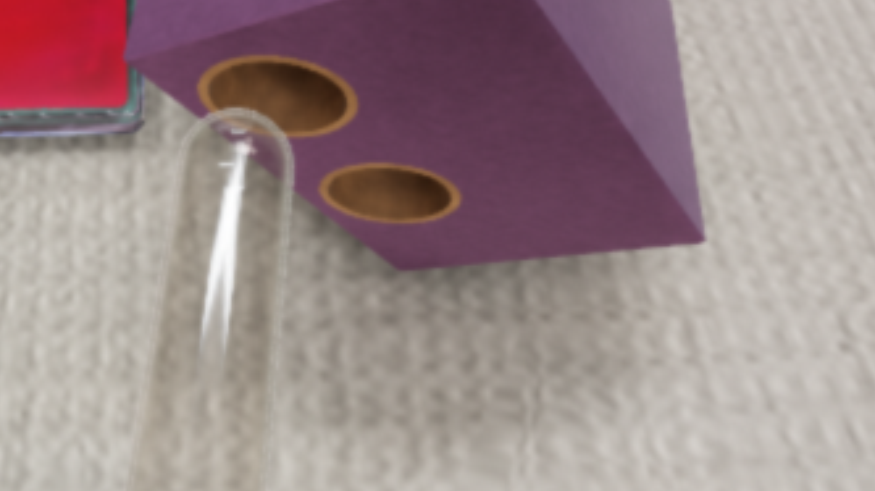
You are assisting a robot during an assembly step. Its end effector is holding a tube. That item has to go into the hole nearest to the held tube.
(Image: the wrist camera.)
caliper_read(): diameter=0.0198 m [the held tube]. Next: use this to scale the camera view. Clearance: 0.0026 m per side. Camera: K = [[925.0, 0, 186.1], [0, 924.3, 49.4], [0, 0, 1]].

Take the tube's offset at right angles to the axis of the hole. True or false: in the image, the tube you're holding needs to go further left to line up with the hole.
False
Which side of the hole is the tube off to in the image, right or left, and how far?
Left, 5.8 mm
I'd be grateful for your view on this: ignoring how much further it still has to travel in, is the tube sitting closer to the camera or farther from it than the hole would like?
closer
